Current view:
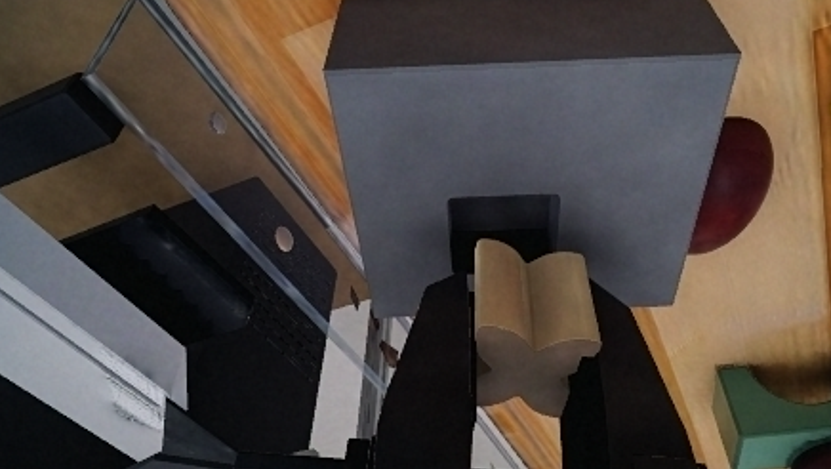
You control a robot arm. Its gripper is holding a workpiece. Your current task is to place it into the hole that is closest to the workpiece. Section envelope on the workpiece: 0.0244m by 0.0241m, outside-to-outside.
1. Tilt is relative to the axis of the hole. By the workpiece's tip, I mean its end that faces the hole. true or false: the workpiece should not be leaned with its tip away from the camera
true

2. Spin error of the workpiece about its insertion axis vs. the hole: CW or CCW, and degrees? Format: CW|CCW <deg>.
CW 13.4

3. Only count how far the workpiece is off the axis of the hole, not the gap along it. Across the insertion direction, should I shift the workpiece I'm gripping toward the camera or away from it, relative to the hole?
I should shift it toward the camera.

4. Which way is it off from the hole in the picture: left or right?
Right

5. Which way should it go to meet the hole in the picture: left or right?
Left
